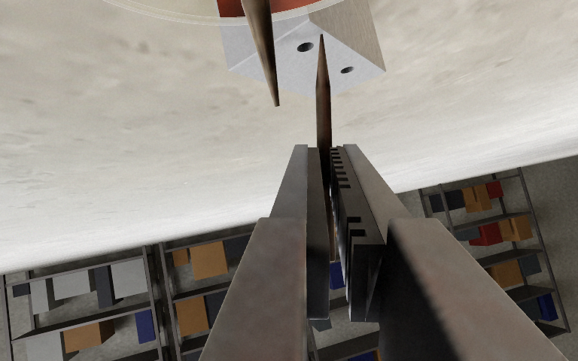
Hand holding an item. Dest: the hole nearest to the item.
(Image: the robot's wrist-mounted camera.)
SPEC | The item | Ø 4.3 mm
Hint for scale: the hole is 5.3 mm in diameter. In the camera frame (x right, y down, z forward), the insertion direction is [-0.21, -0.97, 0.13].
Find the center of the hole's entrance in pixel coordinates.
(305, 47)
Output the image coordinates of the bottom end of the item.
(321, 34)
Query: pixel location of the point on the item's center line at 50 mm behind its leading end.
(326, 206)
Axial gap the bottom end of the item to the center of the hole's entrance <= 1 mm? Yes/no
yes
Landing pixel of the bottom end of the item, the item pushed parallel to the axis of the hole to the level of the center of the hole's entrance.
(321, 33)
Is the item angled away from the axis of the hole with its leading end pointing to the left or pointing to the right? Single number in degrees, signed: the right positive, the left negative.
11
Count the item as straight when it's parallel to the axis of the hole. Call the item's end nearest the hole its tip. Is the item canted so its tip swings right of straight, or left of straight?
Right
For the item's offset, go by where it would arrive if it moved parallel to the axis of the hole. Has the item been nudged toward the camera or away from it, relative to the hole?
Toward it
